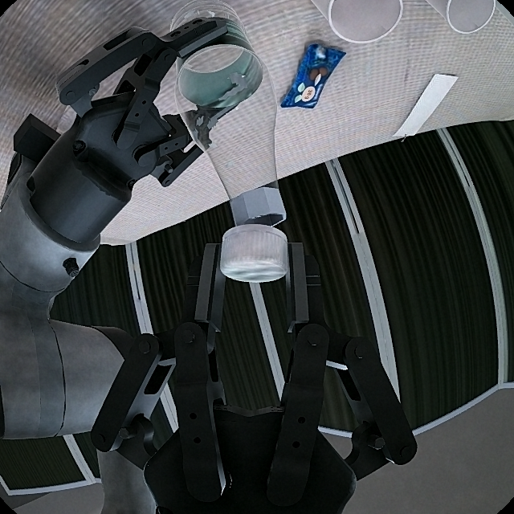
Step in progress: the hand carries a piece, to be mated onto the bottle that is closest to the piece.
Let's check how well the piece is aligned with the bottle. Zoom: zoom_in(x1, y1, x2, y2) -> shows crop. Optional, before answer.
zoom_in(190, 180, 300, 290)
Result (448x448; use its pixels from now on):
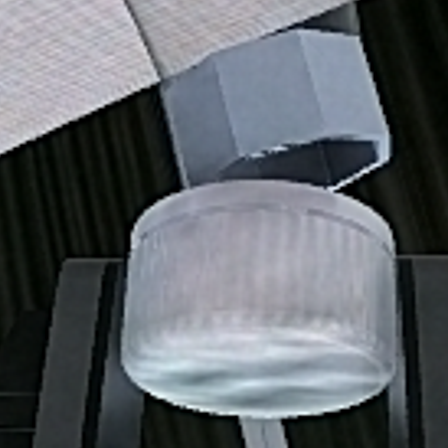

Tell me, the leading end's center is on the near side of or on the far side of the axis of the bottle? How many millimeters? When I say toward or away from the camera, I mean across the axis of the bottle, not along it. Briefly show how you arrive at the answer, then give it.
Leading end at (262, 246), bottle at (293, 174)
Gap along the axis ≈ 7.8 mm
Pushed straight on, it lands at (247, 185)
Its miss has a component of 1.2 px to the near side
Scale that way ≈ 2.3 px/mm
Offset = 1.2 / 2.3 = 0.5 mm
So: 0.5 mm to the near side

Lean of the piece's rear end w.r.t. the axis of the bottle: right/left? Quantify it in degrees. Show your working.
Leading end at (262, 246)
10 mm back along its center line: (260, 323)
If it were straight, that would be at (283, 326)
The difference has a component of 20.5 px left
At about 8.55 px/mm, that's 20.5 / 8.55 = 2.4 mm
Its rear end leans asin(2.4 / 10) = 14° that way, so its leading end points right
So: 14° left

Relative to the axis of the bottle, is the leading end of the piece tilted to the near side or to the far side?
far side

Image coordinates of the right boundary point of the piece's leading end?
(393, 240)

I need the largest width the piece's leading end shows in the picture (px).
261

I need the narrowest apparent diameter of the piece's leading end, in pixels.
120

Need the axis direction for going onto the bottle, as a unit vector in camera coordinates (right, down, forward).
[-0.25, -0.96, 0.15]

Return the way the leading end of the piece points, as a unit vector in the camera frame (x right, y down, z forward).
[0.02, -0.92, 0.39]
